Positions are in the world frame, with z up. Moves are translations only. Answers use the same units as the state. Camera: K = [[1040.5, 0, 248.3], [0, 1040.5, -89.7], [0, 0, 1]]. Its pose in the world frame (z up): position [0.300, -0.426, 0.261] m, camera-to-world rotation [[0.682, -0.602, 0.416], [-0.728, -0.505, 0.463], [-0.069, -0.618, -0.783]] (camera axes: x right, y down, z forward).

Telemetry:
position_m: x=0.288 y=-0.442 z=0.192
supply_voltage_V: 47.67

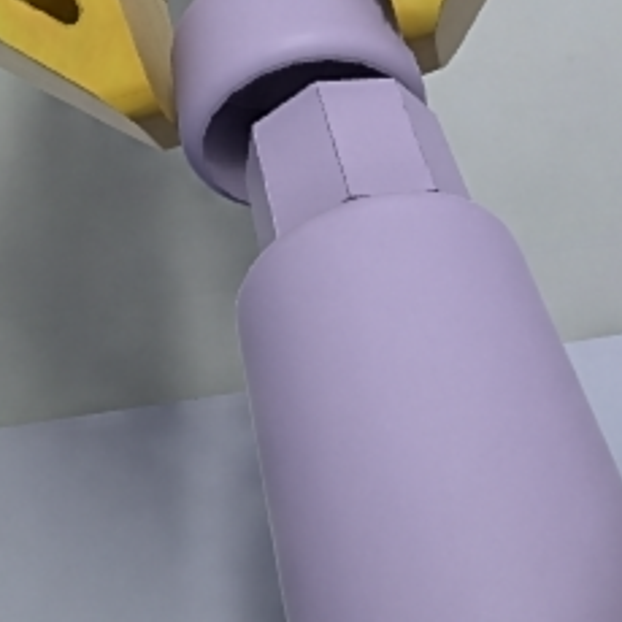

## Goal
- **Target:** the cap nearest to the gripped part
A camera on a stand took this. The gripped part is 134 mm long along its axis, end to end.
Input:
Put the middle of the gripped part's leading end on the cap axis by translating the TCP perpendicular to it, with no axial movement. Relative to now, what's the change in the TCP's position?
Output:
x=-0.002 y=0.001 z=0.000
